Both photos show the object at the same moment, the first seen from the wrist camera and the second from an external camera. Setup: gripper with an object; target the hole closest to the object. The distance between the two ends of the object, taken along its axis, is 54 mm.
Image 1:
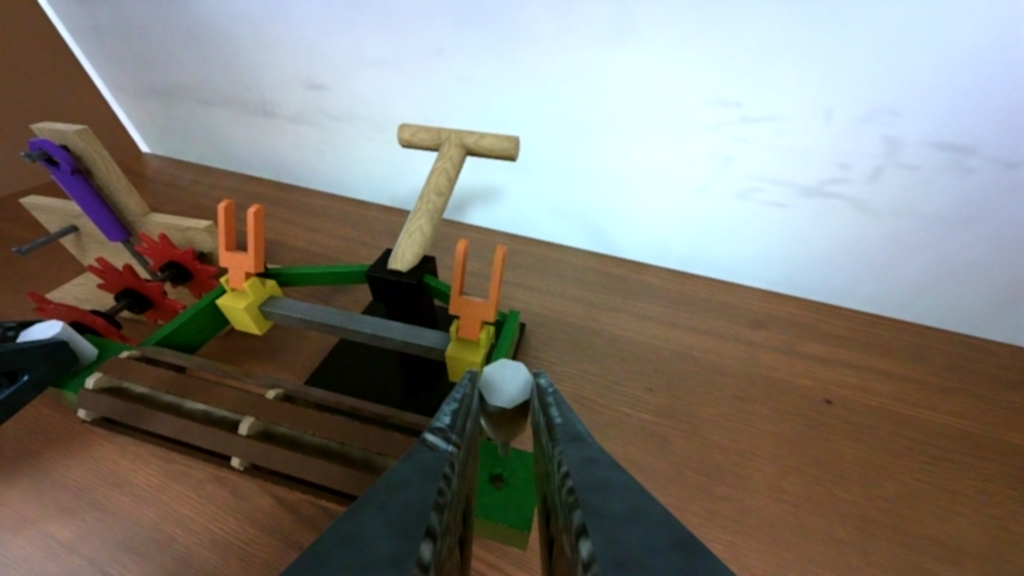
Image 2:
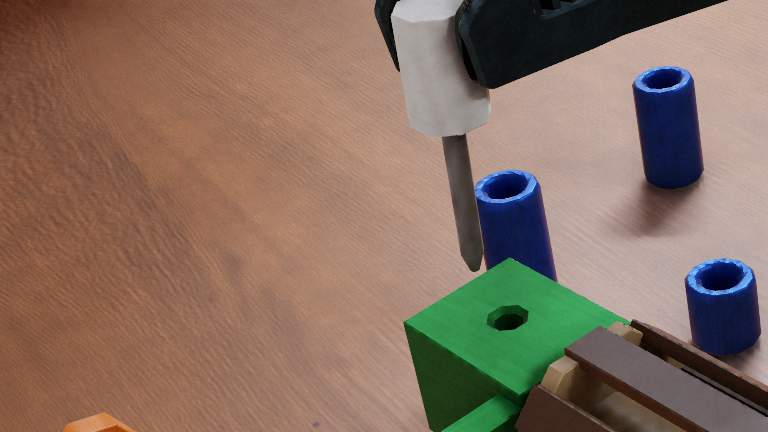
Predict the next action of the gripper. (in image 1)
Swing the object's upper end 3° away from the camera, pivoting on its lower end. Shift the object 2 mm left and 4 mm towards the camera. Then push it straight in.
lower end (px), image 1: (504, 455)
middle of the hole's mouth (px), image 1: (498, 479)
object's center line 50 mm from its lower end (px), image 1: (505, 389)
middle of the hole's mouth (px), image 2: (507, 317)
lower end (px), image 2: (475, 270)
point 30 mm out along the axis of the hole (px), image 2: (480, 187)
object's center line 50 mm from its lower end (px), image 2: (436, 26)
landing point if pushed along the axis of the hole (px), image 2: (487, 326)
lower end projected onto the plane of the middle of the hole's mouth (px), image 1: (503, 469)
